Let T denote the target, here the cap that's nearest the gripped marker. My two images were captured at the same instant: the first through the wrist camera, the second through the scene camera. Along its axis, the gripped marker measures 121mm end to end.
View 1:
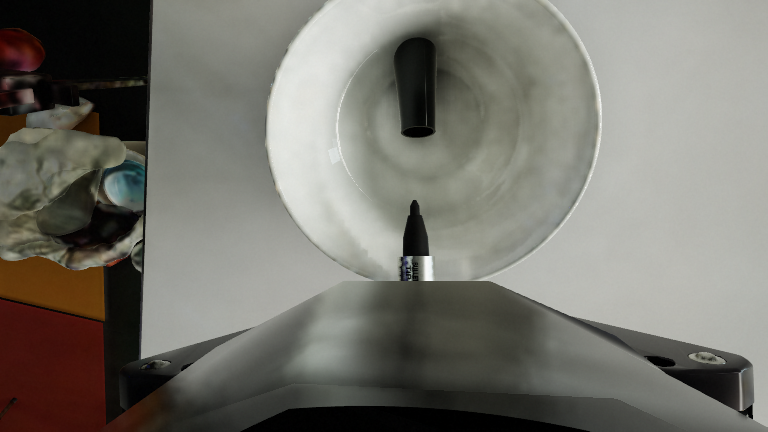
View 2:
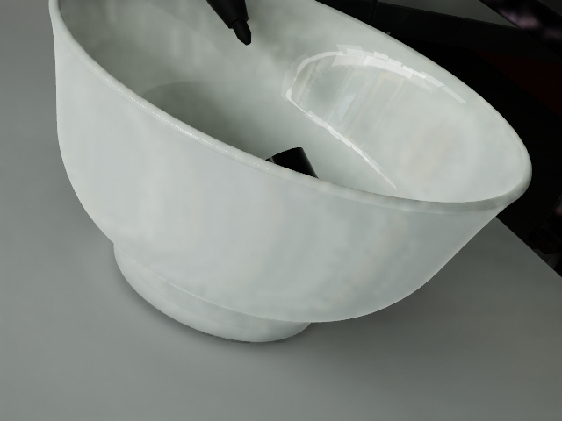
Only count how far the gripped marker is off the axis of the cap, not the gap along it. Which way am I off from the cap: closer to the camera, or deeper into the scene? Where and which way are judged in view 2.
Closer to the camera.

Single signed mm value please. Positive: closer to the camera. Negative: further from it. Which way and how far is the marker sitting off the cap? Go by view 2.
1.9

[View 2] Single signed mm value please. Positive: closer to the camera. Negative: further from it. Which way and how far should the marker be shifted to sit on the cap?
-1.9

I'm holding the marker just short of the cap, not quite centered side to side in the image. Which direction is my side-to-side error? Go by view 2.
Rightward.

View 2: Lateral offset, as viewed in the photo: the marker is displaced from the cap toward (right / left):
Right
